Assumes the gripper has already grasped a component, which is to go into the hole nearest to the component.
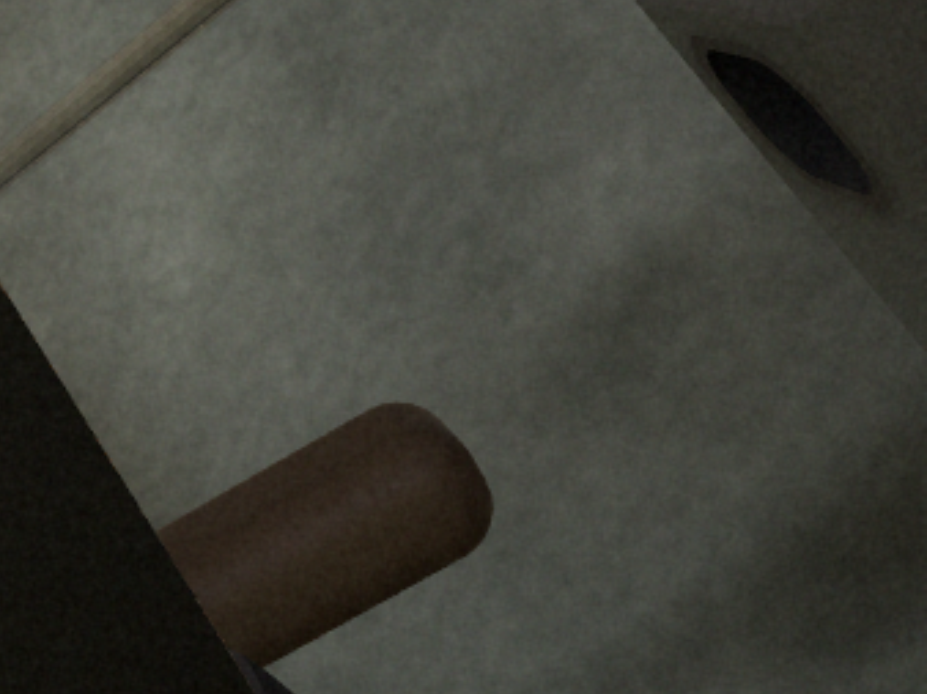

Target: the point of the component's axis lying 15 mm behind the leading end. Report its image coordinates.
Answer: (275, 559)
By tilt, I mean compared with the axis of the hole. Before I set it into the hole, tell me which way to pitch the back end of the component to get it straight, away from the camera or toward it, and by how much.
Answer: Away from the camera by 5°
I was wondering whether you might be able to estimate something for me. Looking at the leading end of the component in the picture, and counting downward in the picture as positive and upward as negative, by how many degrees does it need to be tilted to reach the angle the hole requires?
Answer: -10°
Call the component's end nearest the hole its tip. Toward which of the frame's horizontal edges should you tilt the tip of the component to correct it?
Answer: Toward the top edge
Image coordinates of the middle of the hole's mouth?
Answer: (785, 120)
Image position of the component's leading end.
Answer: (466, 452)
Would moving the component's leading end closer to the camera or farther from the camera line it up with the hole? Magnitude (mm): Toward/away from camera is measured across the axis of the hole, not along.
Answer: farther, 2 mm
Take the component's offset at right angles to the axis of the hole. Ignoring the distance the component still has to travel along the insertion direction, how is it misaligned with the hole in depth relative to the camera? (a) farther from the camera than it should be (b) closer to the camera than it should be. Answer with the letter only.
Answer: b
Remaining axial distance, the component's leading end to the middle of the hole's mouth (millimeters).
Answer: 30 mm
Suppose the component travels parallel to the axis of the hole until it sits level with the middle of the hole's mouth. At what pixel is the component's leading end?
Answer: (832, 158)
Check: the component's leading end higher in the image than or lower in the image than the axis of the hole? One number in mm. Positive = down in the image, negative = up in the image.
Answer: +4
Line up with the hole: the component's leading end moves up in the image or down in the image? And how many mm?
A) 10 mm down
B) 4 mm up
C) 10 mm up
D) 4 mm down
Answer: B
